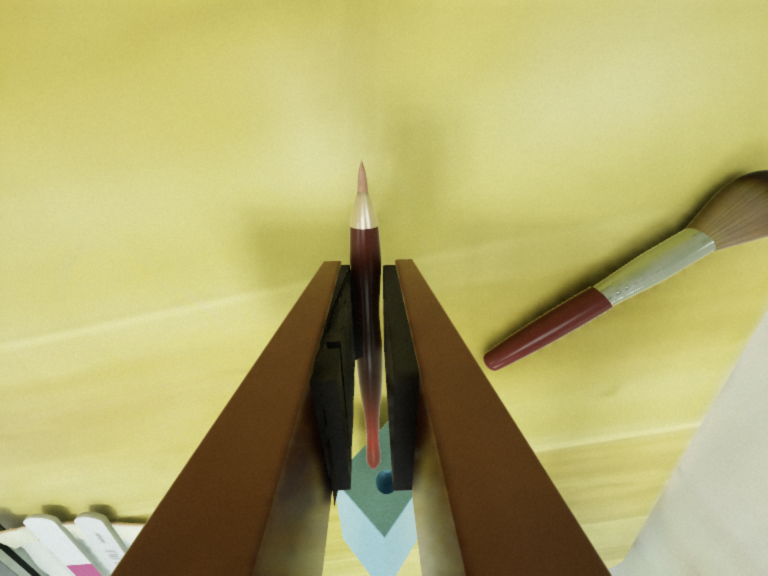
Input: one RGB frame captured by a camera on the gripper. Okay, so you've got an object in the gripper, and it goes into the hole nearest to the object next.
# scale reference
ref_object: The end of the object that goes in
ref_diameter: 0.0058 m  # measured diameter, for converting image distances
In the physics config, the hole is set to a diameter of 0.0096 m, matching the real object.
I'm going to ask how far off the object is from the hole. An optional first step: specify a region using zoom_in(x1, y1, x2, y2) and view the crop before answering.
zoom_in(310, 420, 440, 550)
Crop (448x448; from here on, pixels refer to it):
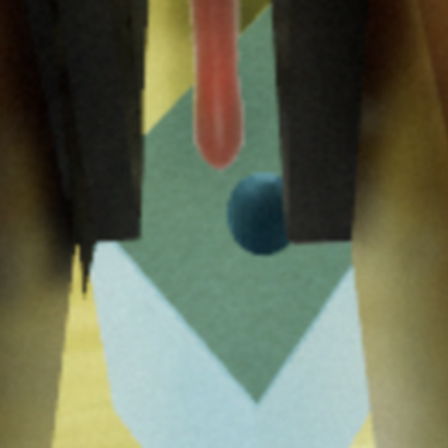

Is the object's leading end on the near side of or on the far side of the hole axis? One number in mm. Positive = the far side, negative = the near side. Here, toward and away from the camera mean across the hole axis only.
-4.2

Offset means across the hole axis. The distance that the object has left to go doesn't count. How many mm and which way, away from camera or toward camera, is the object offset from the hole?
4.2 mm toward the camera.

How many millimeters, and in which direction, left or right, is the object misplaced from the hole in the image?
5.2 mm, left

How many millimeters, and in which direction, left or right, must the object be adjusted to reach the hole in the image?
5.2 mm, right

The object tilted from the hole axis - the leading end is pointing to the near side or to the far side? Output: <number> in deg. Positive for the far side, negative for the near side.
0.8

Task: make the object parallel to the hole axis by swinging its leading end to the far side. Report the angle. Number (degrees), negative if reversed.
-0.8

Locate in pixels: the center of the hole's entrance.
x=263, y=212

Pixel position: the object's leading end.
x=220, y=167

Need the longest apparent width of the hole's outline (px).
83 px

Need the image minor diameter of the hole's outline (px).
74 px

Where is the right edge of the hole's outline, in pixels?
x=301, y=211

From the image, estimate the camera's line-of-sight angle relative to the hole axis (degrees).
25.9°

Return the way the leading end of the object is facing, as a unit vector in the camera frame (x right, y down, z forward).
[0.01, 0.88, 0.48]

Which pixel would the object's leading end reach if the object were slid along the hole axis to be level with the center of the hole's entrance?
x=223, y=251
